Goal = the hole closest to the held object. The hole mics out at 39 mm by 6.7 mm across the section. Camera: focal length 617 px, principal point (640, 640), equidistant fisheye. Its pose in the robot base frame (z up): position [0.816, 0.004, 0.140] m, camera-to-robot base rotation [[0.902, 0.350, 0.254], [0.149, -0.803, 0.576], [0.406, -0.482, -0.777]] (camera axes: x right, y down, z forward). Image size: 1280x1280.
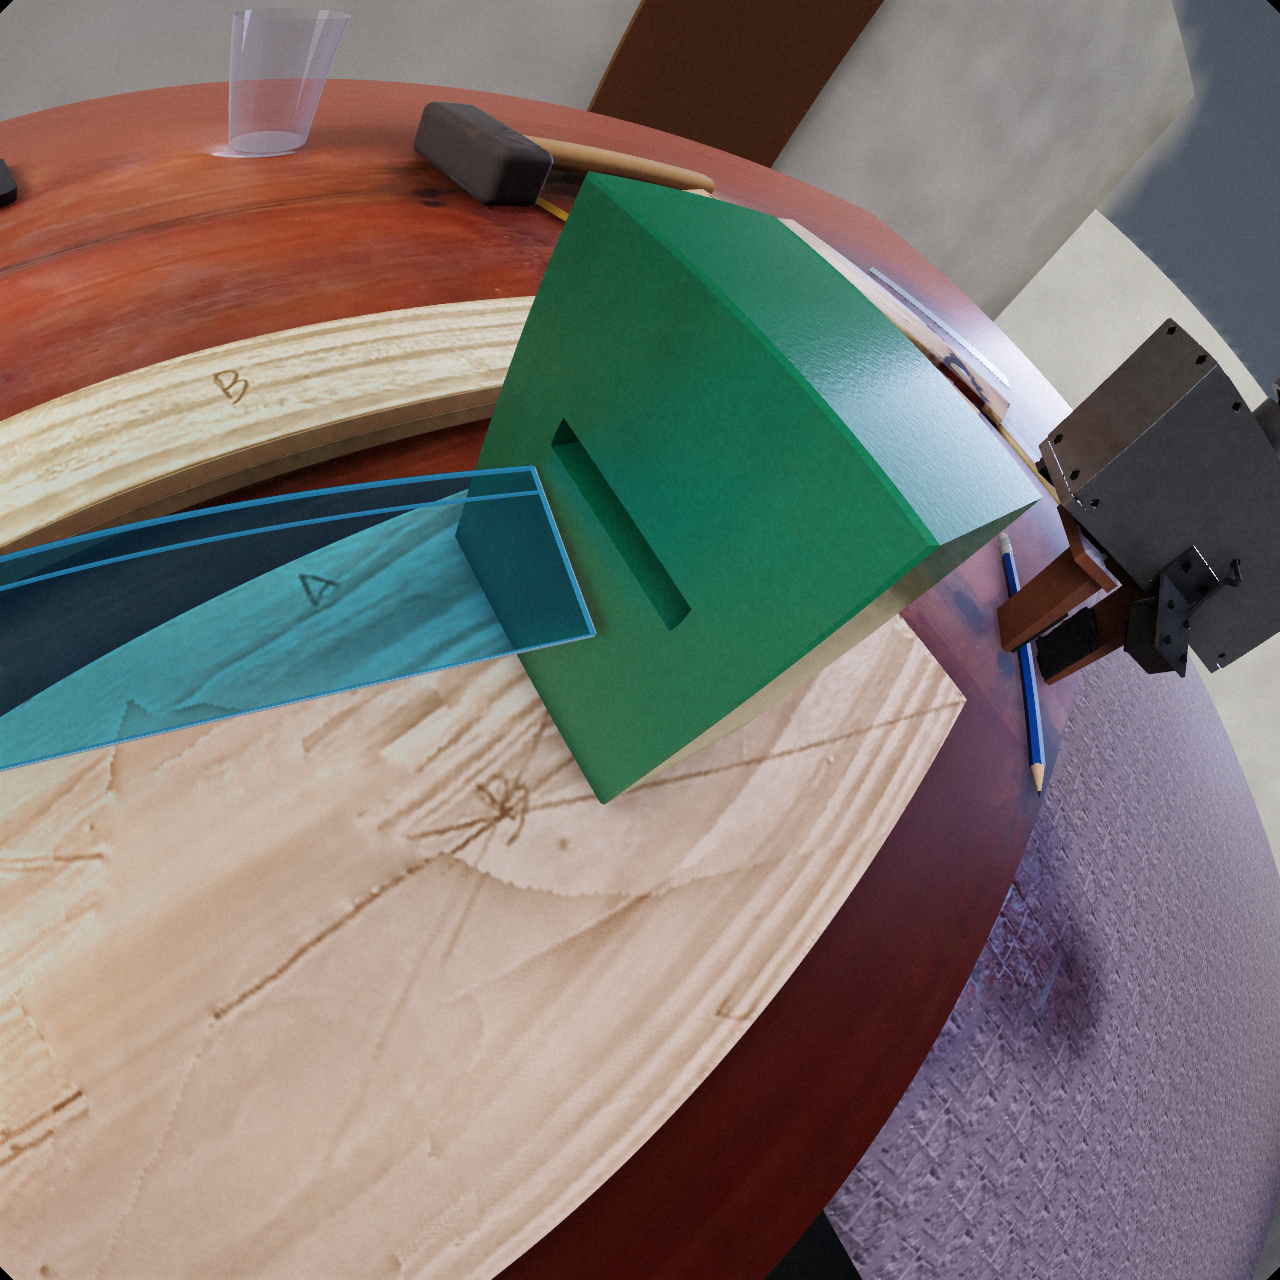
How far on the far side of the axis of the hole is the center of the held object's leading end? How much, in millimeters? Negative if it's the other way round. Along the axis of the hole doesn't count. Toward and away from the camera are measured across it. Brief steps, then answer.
Leading end at (564, 545), hole at (613, 518)
Gap along the axis ≈ 2.8 mm
Pushed straight in, it lands at (577, 541)
Its miss has a component of 40.4 px to the far side
Scale that way ≈ 3.53 px/mm
Offset = 40.4 / 3.53 = 11.4 mm
Answer: 11.4
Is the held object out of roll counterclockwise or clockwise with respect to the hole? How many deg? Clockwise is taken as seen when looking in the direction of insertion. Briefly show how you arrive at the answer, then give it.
Across its leading end, its midline runs from (534, 465) to (597, 635)
Matched to the hole, that would run from (532, 471) to (601, 631)
So it's rolled about 6° clockwise
Answer: Clockwise, 6°
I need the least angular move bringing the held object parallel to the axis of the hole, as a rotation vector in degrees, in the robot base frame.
[-1, 1, 8]
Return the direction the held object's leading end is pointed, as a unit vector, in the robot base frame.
[0.82, 0.58, 0.03]
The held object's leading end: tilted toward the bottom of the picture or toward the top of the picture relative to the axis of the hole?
Down
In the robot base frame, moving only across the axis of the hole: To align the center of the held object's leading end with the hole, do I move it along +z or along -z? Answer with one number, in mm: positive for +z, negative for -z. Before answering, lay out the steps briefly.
Move toward the bottom of the picture ≈ -2.3 mm, along [0.59, -0.62, -0.51]
Move to the far side ≈ -11.4 mm, along [-0.35, 0.37, -0.86]
z: -2.3 × -0.51 + -11.4 × -0.86 = 11.0 mm
Answer: 11.0
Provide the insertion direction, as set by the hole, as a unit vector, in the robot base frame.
[0.73, 0.68, 0.00]
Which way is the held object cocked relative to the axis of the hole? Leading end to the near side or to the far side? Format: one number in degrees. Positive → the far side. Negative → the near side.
-6
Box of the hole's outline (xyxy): [550, 416, 692, 633]
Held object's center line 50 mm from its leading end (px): (254, 597)
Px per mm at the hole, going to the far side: 3.9
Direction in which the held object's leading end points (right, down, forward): [0.84, -0.19, 0.51]
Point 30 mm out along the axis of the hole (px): (431, 563)
